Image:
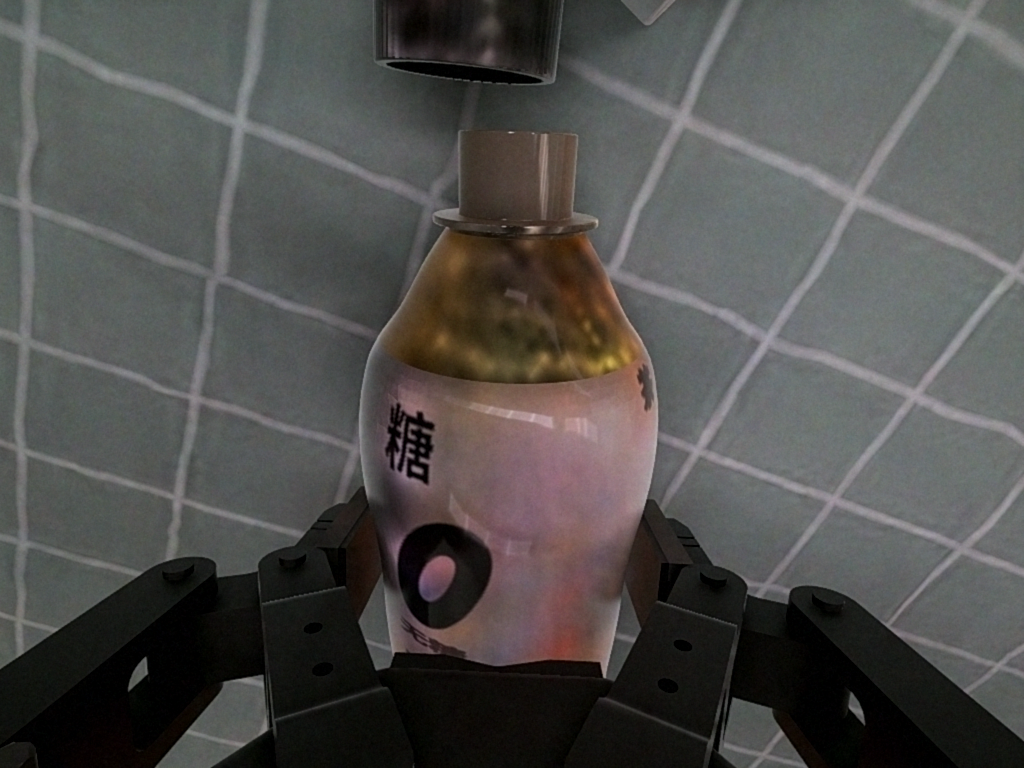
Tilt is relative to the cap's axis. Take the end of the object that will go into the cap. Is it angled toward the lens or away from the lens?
Away from the lens
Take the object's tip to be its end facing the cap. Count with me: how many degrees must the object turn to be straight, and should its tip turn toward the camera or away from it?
2 degrees, toward the camera.
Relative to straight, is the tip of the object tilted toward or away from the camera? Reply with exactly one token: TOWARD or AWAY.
AWAY
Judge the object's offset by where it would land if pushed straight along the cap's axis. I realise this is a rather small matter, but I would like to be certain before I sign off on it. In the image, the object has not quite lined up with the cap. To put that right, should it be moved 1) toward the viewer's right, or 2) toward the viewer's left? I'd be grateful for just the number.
2
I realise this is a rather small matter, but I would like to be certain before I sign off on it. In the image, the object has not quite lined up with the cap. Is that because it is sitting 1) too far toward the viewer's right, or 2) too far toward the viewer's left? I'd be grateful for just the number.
1
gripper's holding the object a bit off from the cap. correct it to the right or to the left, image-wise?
to the left
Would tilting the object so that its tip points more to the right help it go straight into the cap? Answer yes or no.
yes
